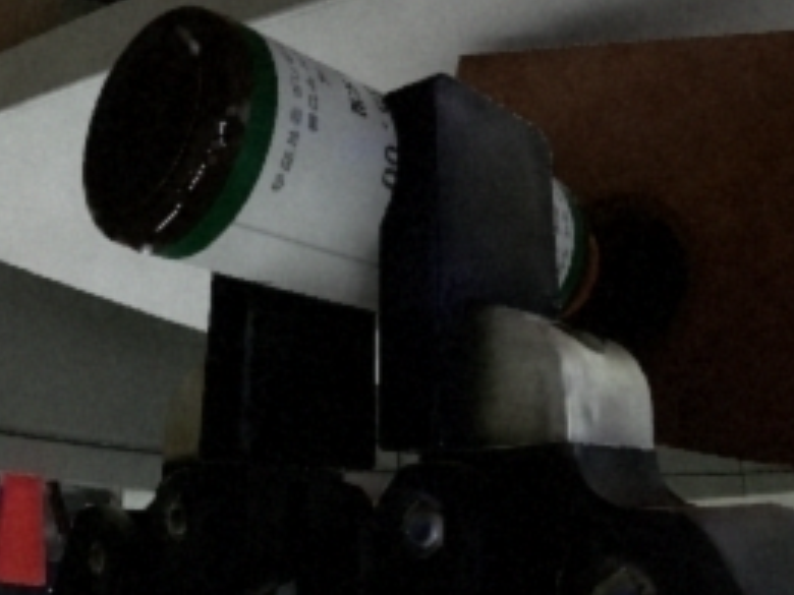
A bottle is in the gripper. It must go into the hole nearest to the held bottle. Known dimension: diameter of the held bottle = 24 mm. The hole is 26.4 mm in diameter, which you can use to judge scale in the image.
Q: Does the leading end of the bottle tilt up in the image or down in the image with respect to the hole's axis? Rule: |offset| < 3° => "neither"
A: neither
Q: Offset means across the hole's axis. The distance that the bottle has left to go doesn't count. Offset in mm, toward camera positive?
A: 4.8 mm
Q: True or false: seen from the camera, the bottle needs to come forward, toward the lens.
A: False
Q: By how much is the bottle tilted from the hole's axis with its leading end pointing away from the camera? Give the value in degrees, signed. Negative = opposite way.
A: +1
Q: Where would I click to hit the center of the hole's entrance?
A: (615, 279)
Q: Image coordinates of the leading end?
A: (552, 267)
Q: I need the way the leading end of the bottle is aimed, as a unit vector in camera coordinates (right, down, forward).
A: [0.63, 0.28, 0.72]
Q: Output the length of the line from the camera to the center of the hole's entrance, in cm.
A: 15.7 cm
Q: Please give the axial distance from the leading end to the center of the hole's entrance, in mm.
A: 26.1 mm
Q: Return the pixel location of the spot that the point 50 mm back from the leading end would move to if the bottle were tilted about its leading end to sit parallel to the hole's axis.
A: (303, 162)
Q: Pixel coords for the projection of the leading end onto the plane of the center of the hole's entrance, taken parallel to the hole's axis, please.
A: (632, 300)
